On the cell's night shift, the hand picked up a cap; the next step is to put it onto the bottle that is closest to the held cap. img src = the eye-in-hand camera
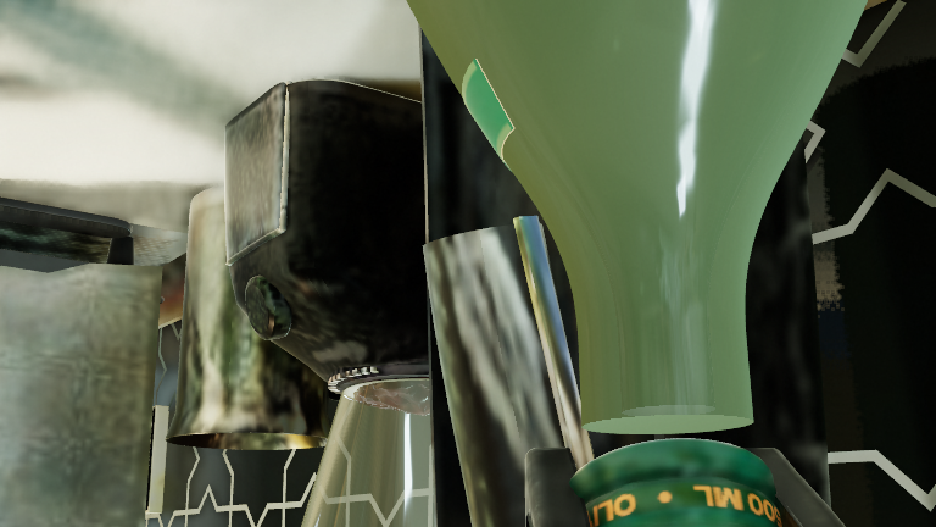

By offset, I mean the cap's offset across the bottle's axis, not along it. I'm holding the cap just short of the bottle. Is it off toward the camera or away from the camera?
It's off away from the camera.
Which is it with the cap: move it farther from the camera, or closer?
Move it closer to the camera, 5.0 mm.
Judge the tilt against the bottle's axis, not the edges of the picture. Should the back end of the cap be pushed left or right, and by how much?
Left, 4°
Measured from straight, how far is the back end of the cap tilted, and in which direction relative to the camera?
22°, toward the camera
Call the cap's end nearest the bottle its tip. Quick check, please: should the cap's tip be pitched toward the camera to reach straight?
Yes
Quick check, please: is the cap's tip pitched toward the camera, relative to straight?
No
